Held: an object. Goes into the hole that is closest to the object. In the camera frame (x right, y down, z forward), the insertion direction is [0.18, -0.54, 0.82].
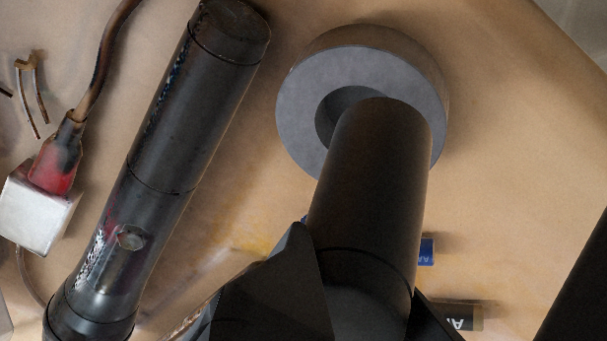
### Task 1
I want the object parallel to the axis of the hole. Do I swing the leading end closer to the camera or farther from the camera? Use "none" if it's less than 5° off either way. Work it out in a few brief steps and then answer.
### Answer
If it were straight, the object would be seen about 33° from end-on
It's seen about 34° from end-on
Its rear end leans 34 - 33 = 1° farther from the camera, so its leading end points closer to the camera
Answer: none

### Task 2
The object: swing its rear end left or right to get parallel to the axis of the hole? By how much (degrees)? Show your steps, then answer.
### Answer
Leading end at (383, 138)
50 mm back along its center line: (363, 230)
If it were straight, that would be at (360, 227)
The difference has a component of 3.0 px right
At about 3.39 px/mm, that's 3.0 / 3.39 = 0.9 mm
Its rear end leans asin(0.9 / 50) = 1° that way, so its leading end points left
Answer: 1° left

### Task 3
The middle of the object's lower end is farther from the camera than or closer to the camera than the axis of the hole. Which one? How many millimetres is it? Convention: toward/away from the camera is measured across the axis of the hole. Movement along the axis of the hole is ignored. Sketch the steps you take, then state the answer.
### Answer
Leading end at (383, 138), hole at (358, 126)
Gap along the axis ≈ 30.7 mm
Pushed straight in, it lands at (393, 99)
Its miss has a component of 35.6 px closer to the camera
Scale that way ≈ 2.1 px/mm
Offset = 35.6 / 2.1 = 17.0 mm
Answer: 17.0 mm closer

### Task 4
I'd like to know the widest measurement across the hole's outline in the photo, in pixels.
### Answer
91

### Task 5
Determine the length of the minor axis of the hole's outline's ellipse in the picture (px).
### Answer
76

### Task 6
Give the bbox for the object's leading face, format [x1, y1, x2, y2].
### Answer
[335, 96, 432, 178]

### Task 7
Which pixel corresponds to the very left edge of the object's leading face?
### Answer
(336, 125)

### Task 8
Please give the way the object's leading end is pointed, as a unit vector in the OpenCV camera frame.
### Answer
[0.17, -0.56, 0.81]
